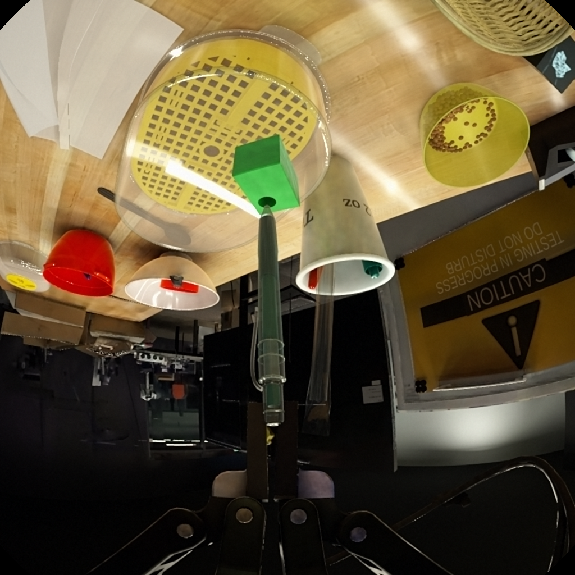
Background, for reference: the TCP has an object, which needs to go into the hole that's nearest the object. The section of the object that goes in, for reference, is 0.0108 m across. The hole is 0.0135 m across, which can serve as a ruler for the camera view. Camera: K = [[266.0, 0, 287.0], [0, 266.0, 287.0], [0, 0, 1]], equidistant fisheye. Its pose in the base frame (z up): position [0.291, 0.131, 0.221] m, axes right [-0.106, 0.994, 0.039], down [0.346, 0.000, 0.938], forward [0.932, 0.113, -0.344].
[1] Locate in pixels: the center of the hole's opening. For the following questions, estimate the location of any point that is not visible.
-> (267, 202)
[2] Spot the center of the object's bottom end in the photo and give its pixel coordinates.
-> (267, 206)
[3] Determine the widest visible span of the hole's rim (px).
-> 18
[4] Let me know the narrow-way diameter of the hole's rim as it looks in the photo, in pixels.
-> 11
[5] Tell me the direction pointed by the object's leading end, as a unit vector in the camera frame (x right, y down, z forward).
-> [-0.07, -0.76, 0.65]
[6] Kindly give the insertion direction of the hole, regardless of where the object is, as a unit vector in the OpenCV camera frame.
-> [-0.04, -0.94, 0.34]
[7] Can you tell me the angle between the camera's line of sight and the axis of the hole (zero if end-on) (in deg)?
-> 51.5
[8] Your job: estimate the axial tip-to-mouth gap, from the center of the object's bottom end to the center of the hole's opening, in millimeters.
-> 10.0
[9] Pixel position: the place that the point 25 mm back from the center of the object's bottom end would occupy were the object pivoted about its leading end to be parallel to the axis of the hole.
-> (267, 237)
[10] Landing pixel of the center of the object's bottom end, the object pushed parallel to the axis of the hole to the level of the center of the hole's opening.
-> (267, 195)
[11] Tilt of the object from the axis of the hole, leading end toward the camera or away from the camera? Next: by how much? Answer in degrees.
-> 20.5° away
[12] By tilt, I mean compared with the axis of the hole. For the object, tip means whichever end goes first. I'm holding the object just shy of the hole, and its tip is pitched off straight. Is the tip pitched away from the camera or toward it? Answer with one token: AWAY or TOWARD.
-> AWAY
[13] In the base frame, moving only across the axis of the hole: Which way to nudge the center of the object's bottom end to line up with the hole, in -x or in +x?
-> +x
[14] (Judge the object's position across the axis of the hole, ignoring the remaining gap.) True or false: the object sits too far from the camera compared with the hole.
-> False
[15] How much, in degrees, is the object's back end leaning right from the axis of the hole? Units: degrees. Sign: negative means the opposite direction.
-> 0.4
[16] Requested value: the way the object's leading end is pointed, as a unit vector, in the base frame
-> [0.35, 0.01, -0.94]
